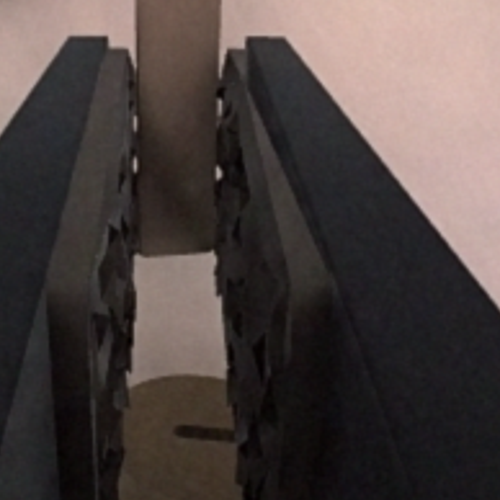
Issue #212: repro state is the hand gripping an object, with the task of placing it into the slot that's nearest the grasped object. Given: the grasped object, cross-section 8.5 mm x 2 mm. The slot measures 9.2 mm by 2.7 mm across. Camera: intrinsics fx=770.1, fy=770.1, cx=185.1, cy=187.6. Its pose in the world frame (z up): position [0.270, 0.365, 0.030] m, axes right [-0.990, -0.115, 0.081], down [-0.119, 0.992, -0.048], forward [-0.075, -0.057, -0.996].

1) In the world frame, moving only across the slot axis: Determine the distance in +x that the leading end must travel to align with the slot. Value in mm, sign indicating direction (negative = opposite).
-7.6

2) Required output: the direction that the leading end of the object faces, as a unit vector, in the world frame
[-0.13, 0.91, -0.39]

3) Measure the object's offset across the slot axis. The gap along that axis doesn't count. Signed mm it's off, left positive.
7.1 mm

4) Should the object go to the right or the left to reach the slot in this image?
The right

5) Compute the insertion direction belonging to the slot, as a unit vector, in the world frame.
[0.00, 0.93, -0.37]

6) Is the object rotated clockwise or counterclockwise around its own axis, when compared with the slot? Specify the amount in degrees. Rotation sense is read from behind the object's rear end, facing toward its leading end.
8° counterclockwise

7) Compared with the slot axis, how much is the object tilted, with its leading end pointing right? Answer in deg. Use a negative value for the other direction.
+7

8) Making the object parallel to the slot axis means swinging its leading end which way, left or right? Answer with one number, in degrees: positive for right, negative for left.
-7

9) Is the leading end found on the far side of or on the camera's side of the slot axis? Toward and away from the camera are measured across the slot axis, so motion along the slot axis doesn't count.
camera's side

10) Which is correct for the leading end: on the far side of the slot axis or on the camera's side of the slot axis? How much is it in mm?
4.1 mm to the camera's side

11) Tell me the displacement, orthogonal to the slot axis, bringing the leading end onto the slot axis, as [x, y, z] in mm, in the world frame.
[-7.6, -1.2, -3.0]

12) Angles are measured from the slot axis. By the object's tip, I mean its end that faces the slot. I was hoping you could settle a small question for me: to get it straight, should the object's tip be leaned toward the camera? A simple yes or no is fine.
Yes

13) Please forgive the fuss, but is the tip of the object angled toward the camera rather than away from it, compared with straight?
No

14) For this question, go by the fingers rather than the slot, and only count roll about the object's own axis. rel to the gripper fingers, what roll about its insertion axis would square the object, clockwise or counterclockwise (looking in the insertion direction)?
clockwise

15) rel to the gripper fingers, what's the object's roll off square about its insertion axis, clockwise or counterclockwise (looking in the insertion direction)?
counterclockwise

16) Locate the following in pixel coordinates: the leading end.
(176, 254)

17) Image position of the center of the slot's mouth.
(209, 433)

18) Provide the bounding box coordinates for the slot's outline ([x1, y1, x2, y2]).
[172, 424, 245, 443]

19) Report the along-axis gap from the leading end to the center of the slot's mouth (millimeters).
24.9

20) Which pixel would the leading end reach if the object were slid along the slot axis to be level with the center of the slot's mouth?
(148, 444)
